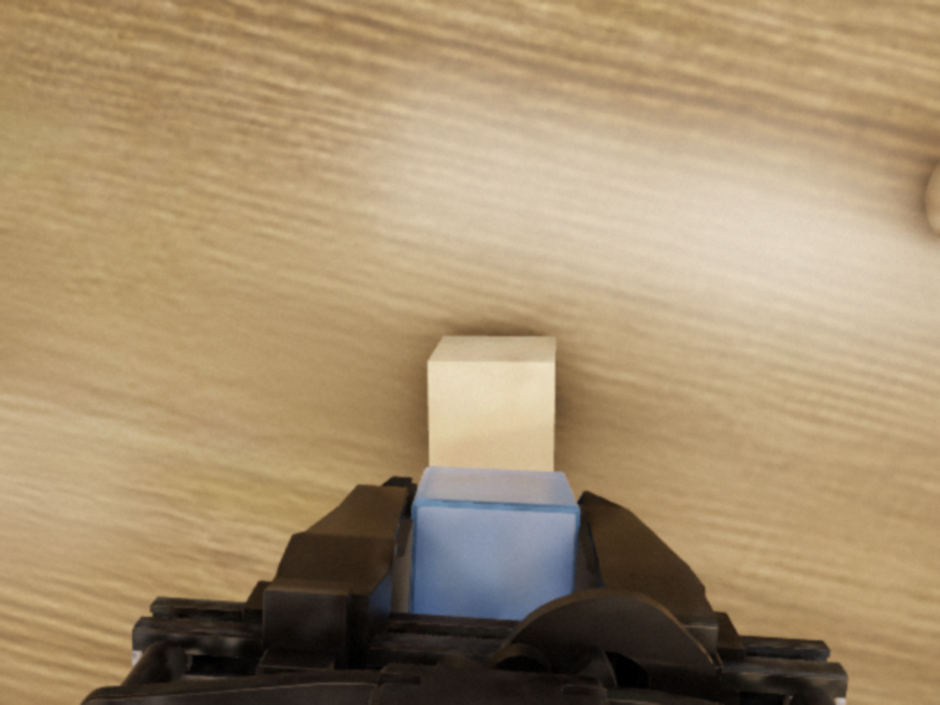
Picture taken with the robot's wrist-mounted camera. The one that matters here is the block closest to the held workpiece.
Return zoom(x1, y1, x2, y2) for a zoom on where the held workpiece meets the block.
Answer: zoom(290, 180, 800, 690)
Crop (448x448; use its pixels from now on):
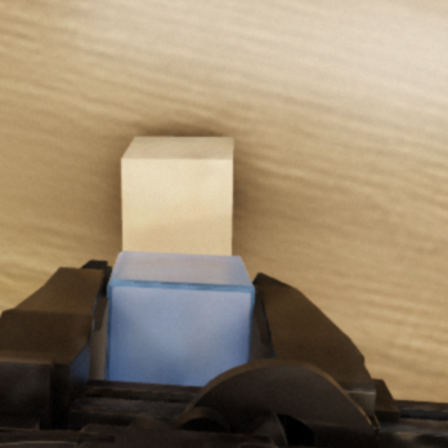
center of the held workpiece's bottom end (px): (177, 315)
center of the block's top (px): (176, 269)
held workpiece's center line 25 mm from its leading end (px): (177, 349)
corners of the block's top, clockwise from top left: (120, 157), (233, 159), (230, 375), (123, 371)
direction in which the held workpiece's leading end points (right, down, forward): [0.02, -0.07, 1.00]
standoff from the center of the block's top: 27.3 mm
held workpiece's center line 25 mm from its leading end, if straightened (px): (168, 368)
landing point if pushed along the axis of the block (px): (184, 271)
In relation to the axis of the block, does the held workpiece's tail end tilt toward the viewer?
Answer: yes
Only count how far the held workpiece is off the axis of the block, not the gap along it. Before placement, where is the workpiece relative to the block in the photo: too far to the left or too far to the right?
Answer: It's too far to the right.
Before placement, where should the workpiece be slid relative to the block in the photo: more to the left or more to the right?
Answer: It should be slid more to the left.
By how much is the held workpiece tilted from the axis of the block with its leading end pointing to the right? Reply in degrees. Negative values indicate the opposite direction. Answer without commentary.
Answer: -3
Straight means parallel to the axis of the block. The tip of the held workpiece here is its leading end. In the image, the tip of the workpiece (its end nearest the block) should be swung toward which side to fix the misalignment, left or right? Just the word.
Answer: right
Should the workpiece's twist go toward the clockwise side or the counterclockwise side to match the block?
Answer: counterclockwise
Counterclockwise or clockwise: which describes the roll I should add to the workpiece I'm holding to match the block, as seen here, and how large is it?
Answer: Counterclockwise, 2°.
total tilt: 10 deg
